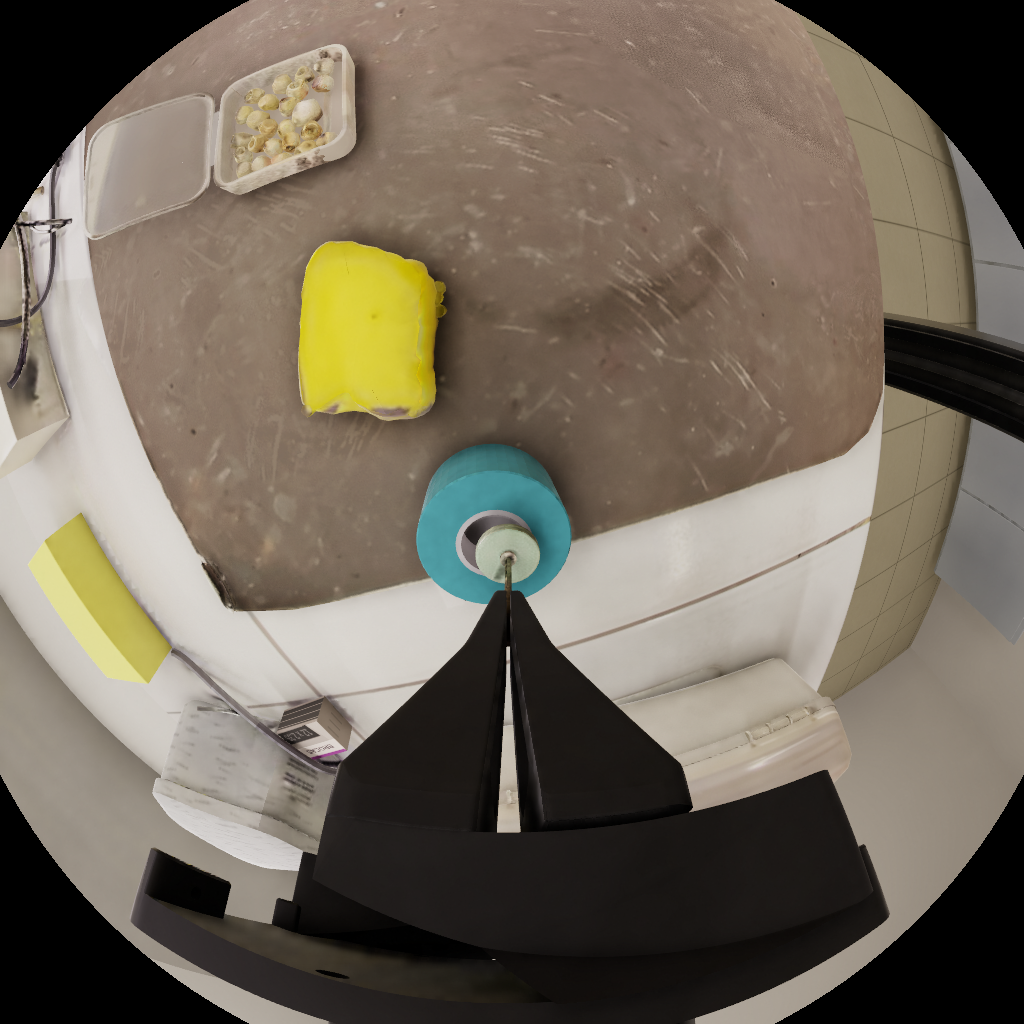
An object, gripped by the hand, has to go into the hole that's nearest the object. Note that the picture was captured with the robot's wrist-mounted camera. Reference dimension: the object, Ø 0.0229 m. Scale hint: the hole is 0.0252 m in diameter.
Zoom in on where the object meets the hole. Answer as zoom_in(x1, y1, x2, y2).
zoom_in(430, 460, 570, 600)
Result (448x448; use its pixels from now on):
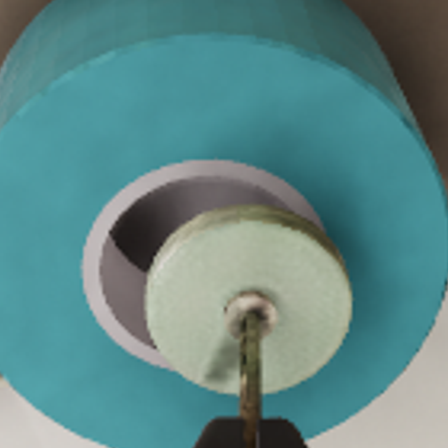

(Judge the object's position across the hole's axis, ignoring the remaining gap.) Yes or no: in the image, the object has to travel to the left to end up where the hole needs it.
Yes

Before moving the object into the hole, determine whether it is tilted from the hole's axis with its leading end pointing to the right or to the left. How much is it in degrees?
right, 1°
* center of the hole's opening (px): (207, 272)
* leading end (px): (247, 291)
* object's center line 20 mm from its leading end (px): (257, 393)
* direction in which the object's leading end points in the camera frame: [-0.06, -0.42, 0.90]
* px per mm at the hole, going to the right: 8.5
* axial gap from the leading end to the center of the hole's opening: 5.4 mm
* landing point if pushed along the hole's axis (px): (243, 266)
